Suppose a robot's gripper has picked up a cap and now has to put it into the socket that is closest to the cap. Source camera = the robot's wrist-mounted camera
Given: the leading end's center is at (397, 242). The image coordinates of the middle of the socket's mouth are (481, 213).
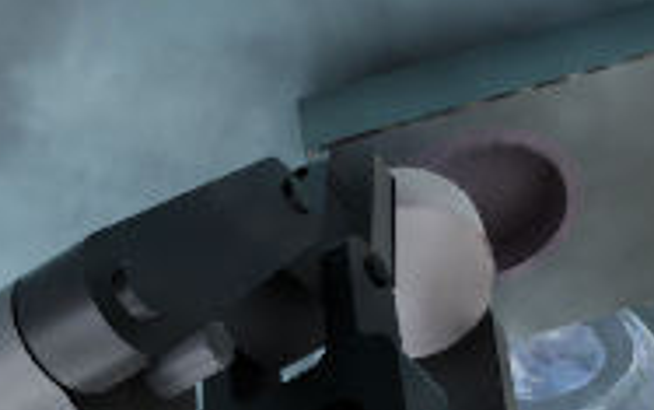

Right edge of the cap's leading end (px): (479, 219)
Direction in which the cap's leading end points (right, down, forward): [-0.14, -0.46, 0.87]
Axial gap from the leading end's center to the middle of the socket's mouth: 15.3 mm
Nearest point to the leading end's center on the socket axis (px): (497, 264)
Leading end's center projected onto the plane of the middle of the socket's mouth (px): (385, 190)
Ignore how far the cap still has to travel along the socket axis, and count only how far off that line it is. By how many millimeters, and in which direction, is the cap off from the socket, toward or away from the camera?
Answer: 12.8 mm toward the camera
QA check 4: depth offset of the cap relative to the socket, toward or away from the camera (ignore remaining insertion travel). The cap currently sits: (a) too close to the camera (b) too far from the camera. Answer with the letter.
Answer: a
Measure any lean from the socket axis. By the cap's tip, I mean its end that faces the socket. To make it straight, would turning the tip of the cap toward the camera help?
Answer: Yes
